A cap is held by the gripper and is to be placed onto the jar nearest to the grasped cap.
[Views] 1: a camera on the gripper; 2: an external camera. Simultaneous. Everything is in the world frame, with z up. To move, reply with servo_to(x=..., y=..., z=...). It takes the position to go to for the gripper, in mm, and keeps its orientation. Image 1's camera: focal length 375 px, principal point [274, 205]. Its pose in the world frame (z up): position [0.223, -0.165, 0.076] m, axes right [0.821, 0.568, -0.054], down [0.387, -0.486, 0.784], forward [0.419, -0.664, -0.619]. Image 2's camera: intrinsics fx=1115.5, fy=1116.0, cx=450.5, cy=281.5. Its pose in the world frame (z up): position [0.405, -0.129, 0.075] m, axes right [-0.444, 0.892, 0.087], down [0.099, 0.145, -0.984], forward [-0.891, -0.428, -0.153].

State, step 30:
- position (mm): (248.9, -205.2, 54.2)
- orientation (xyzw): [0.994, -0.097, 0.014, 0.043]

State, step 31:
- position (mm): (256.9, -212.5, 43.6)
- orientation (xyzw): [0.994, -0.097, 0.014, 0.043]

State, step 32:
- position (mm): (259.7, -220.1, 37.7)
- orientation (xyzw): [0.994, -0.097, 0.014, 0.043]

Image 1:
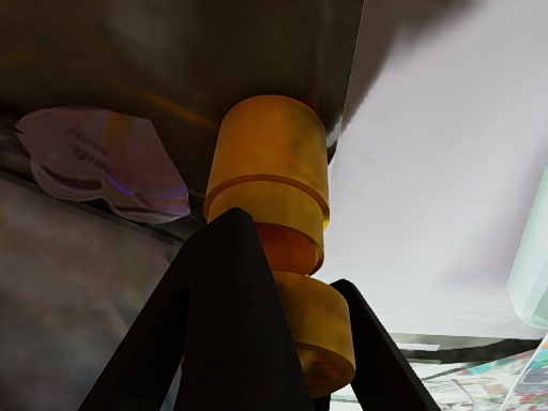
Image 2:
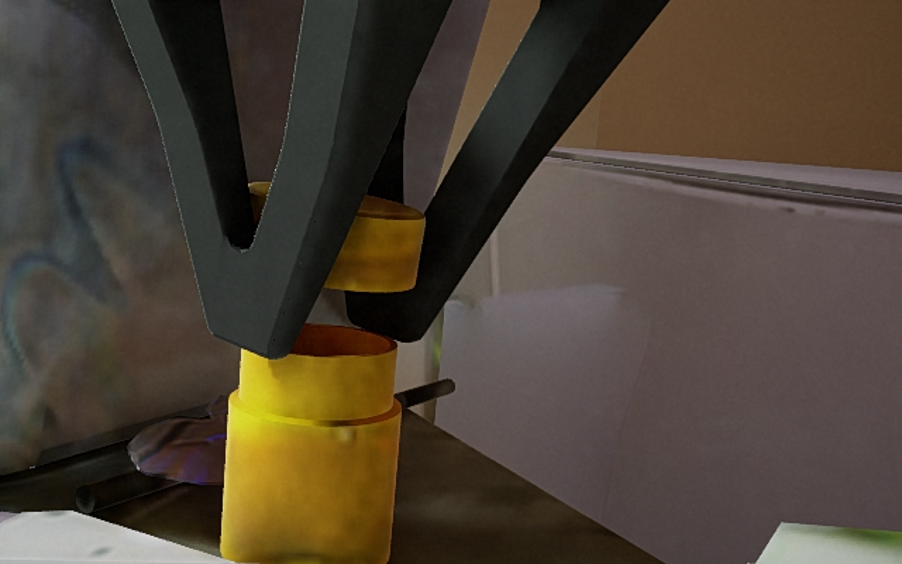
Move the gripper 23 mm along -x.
servo_to(x=236.7, y=-220.1, z=37.7)

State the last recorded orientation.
[0.994, -0.097, 0.014, 0.043]

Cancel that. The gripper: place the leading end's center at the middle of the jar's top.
servo_to(x=257.9, y=-221.0, z=26.2)

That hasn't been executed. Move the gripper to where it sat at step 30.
servo_to(x=248.9, y=-205.2, z=54.2)
